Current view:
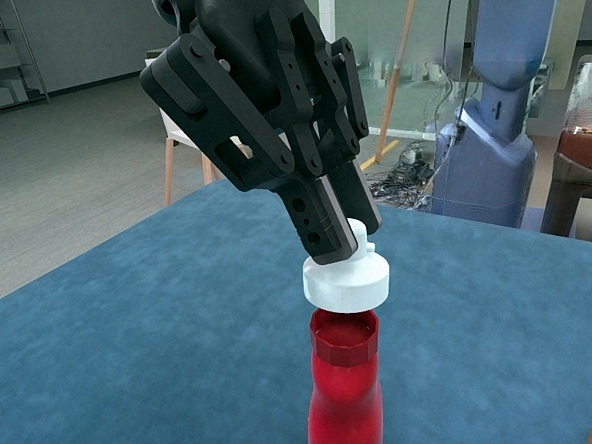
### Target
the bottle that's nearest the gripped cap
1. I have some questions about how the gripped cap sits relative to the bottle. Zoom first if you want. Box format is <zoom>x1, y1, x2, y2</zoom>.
<zoom>280, 250, 410, 380</zoom>
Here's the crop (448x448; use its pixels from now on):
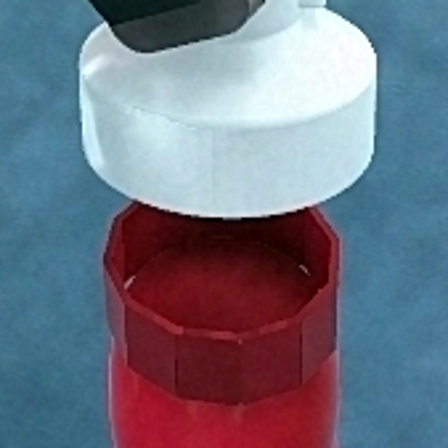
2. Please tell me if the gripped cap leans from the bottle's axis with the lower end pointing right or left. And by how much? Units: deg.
left, 1 degree
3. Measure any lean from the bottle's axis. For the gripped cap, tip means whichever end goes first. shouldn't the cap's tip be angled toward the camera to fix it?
no
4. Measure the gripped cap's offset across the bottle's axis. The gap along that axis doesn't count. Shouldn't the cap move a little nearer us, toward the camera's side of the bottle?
Yes
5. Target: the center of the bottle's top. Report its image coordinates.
(221, 249)
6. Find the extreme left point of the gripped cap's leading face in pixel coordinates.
(83, 139)
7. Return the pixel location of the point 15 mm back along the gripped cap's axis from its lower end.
(225, 47)
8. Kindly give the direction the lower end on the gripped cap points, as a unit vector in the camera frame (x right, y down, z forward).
[0.05, 0.94, 0.35]
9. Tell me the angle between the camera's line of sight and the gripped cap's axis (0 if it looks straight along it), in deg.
60 degrees
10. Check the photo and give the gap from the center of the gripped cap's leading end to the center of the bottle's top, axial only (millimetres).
20 mm
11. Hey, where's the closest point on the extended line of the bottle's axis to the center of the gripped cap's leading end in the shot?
(217, 146)
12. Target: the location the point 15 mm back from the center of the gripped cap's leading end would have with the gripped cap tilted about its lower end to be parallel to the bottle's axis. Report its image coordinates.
(224, 56)
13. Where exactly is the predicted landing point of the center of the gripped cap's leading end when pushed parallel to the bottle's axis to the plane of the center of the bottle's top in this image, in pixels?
(229, 242)
